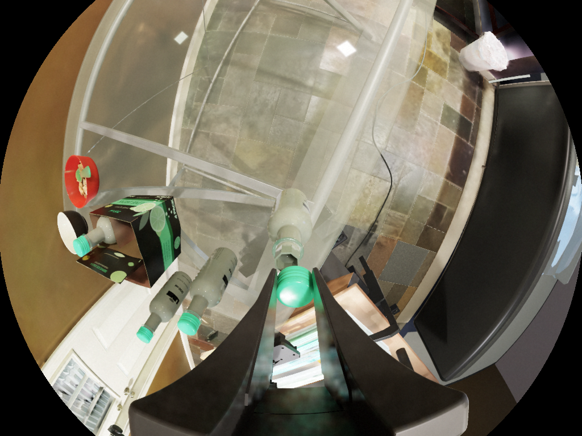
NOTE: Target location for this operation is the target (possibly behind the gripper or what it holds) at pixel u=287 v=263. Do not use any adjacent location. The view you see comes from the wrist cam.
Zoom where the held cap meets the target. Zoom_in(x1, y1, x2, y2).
zoom_in(250, 240, 350, 340)
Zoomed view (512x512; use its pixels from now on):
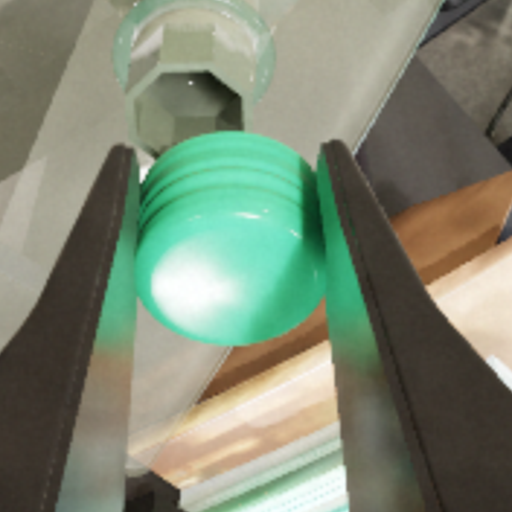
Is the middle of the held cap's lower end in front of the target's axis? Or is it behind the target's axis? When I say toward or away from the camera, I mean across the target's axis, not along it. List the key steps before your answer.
Leading end at (230, 204), target at (189, 117)
Gap along the axis ≈ 15.2 mm
Pushed straight on, it lands at (231, 143)
Its miss has a component of 24.1 px away from the viewer
Scale that way ≈ 5.49 px/mm
Offset = 24.1 / 5.49 = 4.4 mm
So: behind
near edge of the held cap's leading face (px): (234, 130)
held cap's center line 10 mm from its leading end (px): (231, 252)
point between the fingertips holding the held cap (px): (221, 155)
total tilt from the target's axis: 2 degrees
